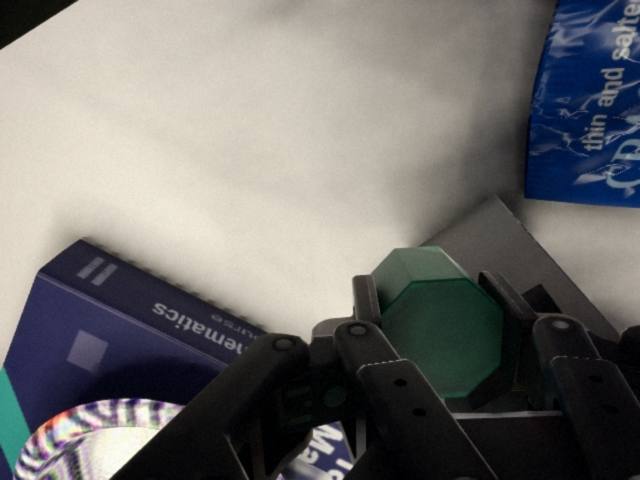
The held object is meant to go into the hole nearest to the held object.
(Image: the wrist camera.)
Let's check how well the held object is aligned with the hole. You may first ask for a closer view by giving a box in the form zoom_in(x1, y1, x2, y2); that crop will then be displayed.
zoom_in(310, 150, 640, 480)
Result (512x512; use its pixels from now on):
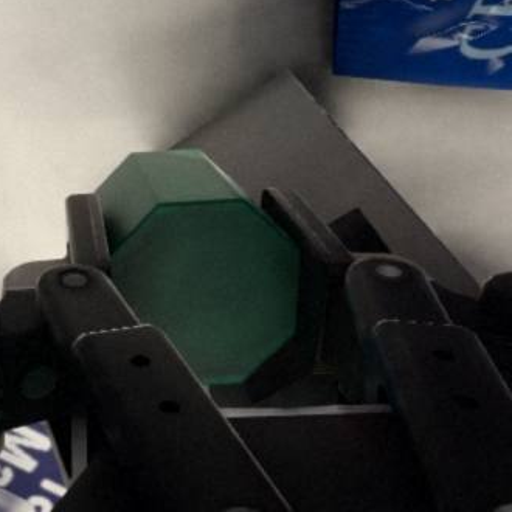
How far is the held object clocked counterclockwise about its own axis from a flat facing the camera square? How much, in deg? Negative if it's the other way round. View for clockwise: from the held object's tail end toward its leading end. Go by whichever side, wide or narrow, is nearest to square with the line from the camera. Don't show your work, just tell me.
-9
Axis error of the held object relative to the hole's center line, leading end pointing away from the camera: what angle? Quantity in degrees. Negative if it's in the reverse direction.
-5
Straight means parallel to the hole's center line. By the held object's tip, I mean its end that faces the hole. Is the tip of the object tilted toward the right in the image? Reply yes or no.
yes
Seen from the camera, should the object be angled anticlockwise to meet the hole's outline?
No
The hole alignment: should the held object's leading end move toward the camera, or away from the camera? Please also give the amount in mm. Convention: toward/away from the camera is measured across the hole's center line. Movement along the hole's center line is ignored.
Away, 3.7 mm
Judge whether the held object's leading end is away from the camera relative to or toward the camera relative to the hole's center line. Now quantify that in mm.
Toward, 3.7 mm
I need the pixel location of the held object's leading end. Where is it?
(244, 311)
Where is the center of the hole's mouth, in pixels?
(309, 297)
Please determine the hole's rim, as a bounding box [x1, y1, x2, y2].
[216, 205, 434, 406]
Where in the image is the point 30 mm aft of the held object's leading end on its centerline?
(141, 222)
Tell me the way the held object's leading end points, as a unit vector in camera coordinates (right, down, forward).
[0.75, 0.64, 0.14]
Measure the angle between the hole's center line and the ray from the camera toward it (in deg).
54°
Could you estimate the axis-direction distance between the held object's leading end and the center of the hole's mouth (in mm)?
9.4 mm
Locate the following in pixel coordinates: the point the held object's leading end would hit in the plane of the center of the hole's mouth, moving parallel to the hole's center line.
(268, 340)
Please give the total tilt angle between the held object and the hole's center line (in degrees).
11°
